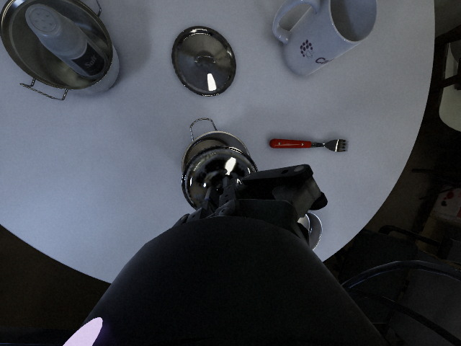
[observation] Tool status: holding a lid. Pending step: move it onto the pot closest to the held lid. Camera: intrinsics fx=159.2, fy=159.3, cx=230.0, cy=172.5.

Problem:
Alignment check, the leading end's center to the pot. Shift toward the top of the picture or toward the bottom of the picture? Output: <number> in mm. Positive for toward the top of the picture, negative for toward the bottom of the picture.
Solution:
18.4
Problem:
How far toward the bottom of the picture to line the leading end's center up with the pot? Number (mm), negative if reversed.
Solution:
-18.4
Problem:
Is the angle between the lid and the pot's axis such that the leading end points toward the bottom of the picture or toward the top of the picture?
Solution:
up
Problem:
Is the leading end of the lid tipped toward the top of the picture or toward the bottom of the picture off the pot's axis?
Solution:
up
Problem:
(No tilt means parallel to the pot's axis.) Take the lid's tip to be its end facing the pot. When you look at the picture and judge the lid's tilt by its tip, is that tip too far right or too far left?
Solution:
The tip is too far right.
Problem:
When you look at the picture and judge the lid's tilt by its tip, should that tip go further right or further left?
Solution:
The tip should go further left.
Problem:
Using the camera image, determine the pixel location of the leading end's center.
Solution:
(221, 184)
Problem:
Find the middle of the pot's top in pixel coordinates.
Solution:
(218, 167)
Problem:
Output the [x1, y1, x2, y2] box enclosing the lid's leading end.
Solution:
[181, 145, 259, 217]
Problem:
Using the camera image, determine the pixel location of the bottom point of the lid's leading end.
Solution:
(221, 217)
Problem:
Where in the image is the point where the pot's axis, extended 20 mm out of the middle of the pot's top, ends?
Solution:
(221, 169)
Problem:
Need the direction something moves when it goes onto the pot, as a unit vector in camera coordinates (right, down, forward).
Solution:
[-0.26, -0.14, 0.96]
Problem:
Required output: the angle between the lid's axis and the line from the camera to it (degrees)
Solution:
23.1°
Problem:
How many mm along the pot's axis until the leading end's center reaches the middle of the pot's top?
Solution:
Hard to tell from nearly end-on: roughly 1 to 24 mm. A look from the side would help.
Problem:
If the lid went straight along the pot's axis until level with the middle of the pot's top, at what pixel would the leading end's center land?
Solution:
(218, 181)
